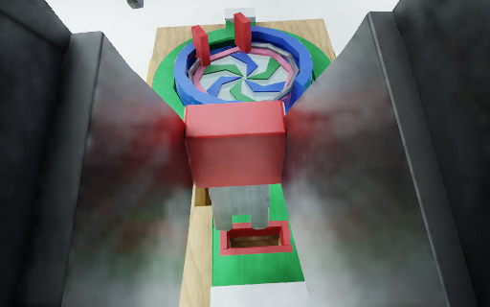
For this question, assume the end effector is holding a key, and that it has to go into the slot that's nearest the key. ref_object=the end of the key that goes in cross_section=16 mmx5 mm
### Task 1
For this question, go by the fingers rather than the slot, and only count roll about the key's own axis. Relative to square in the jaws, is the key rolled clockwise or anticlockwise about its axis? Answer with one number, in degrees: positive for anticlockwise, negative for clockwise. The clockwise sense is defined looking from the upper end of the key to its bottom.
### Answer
0

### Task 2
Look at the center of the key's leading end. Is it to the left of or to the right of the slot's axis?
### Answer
left

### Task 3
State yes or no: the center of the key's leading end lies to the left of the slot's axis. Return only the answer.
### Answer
yes

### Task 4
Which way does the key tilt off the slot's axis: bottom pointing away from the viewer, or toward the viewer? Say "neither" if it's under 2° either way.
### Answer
away

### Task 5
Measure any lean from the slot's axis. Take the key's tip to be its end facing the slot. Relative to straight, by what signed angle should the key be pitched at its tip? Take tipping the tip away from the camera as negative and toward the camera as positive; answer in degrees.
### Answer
+7°

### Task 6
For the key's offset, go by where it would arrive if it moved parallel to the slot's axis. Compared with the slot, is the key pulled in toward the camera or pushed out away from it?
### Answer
Pulled in
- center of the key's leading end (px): x=241, y=227
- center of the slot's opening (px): x=255, y=237
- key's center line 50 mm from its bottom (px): x=235, y=123
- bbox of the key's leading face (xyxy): [218, 220, 265, 233]
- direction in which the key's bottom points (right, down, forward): [0.02, 0.58, 0.81]
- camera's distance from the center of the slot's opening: 14.6 cm
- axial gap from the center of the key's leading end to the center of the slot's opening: 8.8 mm
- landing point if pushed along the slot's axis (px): x=242, y=242
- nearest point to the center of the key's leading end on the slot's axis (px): x=254, y=222
